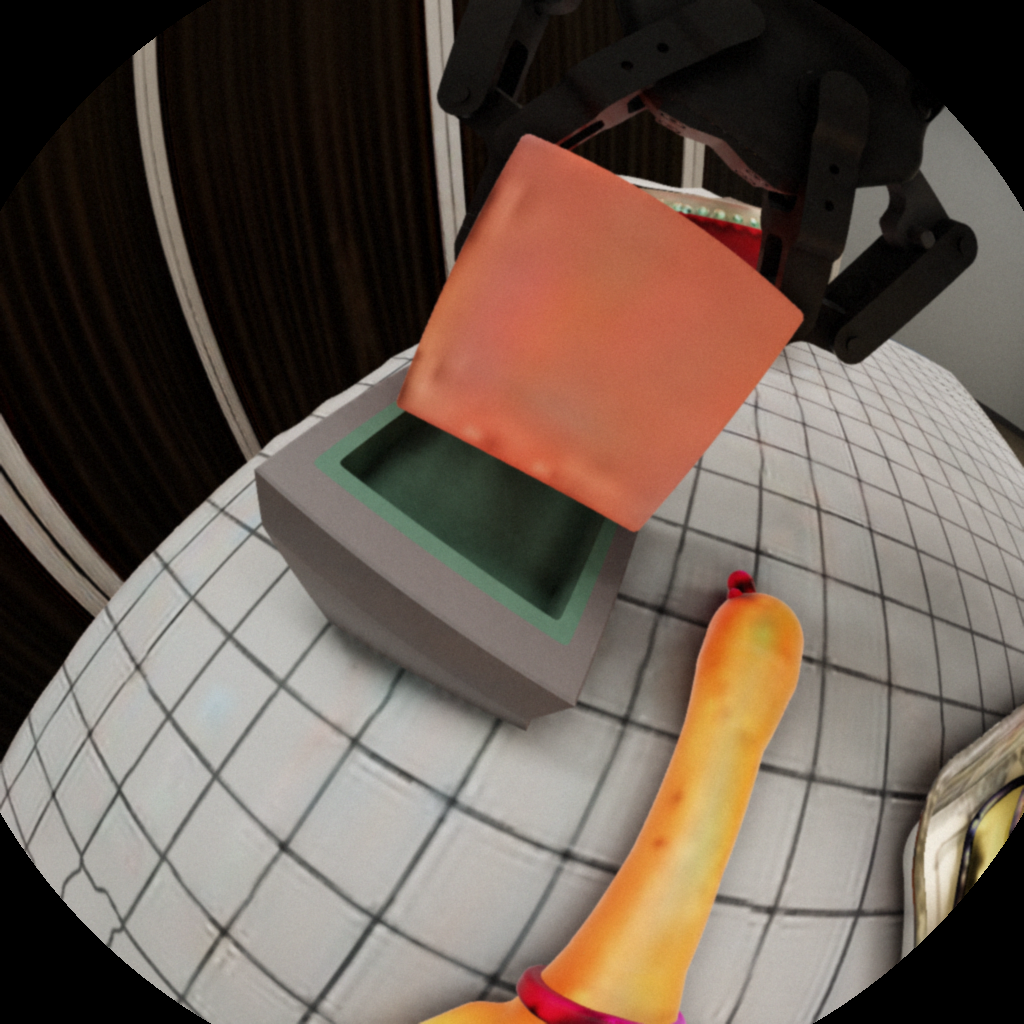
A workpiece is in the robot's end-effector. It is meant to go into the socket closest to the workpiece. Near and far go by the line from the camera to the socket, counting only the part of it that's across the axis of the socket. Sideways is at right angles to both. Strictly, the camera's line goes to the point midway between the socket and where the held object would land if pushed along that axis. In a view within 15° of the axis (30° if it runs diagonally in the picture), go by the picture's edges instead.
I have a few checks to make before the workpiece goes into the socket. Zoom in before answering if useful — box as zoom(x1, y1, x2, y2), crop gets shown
zoom(180, 50, 800, 670)
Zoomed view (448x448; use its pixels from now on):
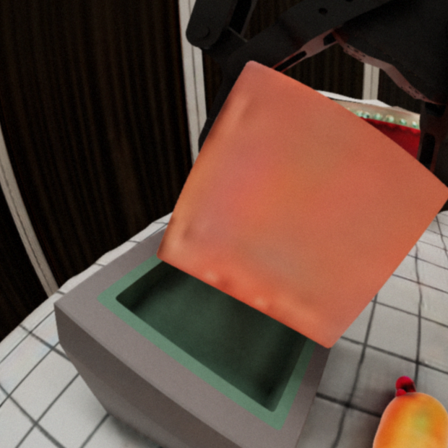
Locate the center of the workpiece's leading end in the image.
(256,268)
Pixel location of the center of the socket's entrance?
(235,301)
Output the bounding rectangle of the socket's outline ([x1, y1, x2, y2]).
[113, 227, 320, 414]
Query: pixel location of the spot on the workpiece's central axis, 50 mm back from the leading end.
(318,168)
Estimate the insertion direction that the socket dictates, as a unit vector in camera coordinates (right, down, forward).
[-0.41, 0.54, 0.74]
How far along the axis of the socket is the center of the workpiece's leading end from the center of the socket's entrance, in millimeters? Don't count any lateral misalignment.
9.9 mm
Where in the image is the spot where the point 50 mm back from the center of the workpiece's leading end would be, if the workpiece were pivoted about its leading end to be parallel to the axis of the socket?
(320,172)
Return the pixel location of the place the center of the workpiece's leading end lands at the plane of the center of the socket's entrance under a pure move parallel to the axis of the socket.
(247,283)
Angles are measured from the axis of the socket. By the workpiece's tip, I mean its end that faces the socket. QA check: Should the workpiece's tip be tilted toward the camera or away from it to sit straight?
The tip should be tilted 14° away from the camera.
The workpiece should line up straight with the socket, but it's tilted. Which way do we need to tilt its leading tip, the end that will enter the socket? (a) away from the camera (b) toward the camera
a
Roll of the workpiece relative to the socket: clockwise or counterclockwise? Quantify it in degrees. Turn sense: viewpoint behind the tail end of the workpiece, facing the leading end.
Counterclockwise, 11°
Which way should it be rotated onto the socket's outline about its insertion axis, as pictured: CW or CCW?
CW
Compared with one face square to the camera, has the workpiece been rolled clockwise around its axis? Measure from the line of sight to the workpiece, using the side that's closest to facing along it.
No
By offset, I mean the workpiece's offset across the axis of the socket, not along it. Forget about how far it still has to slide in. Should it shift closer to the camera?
Yes
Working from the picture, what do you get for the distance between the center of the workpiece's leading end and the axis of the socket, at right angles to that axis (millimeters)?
14.7 mm
